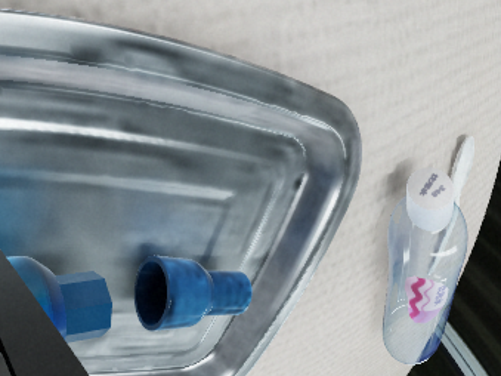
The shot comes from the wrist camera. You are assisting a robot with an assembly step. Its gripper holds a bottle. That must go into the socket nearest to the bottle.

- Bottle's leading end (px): [97, 303]
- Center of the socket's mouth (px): [150, 293]
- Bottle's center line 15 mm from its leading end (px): [58, 310]
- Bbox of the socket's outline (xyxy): [136, 261, 166, 325]
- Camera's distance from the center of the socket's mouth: 16.4 cm
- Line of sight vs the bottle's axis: 65°
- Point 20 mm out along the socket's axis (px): [104, 293]
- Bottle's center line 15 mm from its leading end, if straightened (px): [57, 303]
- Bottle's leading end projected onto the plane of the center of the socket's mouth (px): [156, 303]

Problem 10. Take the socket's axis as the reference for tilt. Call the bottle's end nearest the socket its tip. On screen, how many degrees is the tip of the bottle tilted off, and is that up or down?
9°, up

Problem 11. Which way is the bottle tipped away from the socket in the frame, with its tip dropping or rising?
rising

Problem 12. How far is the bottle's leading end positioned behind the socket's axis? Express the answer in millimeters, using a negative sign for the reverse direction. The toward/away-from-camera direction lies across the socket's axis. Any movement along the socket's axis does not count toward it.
-4.9

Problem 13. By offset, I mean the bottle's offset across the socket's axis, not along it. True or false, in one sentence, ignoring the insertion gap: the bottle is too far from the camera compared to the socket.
False, it is not too far from the camera.
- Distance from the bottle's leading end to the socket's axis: 6.2 mm
